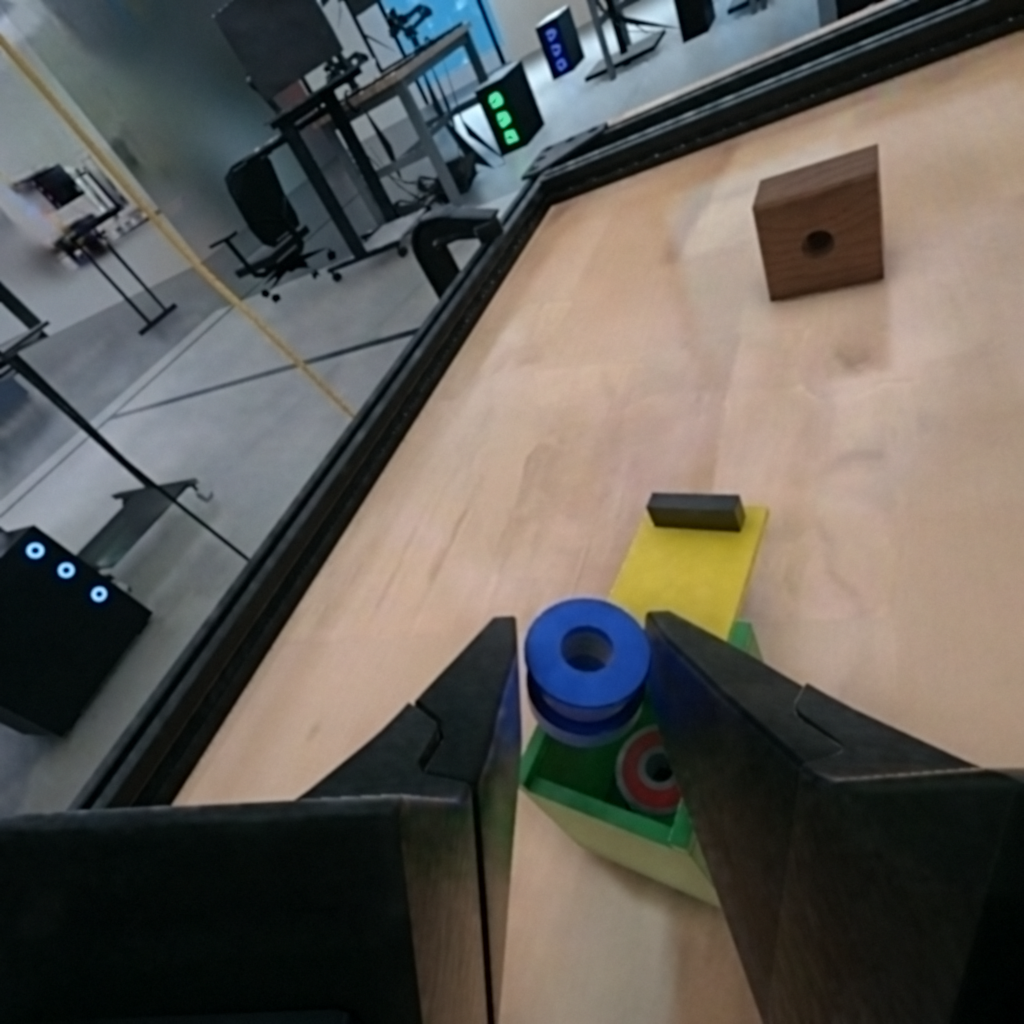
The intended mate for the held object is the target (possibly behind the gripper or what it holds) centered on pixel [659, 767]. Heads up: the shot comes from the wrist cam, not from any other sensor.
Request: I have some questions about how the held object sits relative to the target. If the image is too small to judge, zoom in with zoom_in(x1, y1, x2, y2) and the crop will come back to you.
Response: zoom_in(440, 620, 710, 890)
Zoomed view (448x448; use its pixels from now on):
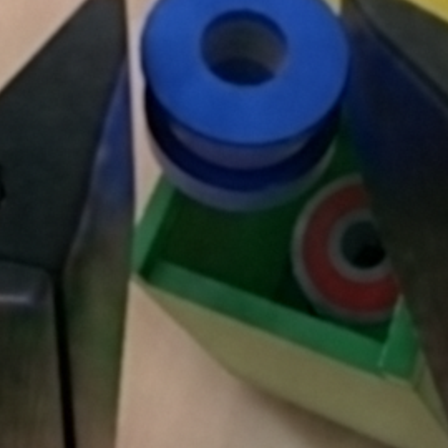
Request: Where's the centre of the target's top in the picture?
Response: (364, 244)
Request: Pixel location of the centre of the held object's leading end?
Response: (239, 118)
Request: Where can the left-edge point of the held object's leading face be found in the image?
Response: (143, 123)
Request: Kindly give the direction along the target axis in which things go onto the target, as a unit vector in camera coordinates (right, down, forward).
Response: [0.43, 0.68, 0.60]
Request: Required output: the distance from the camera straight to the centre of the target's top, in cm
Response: 13.8 cm
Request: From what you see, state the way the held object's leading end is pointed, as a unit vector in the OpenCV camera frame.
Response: [0.05, 0.69, 0.72]
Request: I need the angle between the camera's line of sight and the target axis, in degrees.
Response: 27
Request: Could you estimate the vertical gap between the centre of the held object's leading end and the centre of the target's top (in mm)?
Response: 32.2
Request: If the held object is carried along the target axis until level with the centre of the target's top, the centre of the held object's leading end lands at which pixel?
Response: (331, 248)
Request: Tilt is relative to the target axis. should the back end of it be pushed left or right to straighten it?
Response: left
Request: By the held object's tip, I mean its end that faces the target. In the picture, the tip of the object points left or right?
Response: left
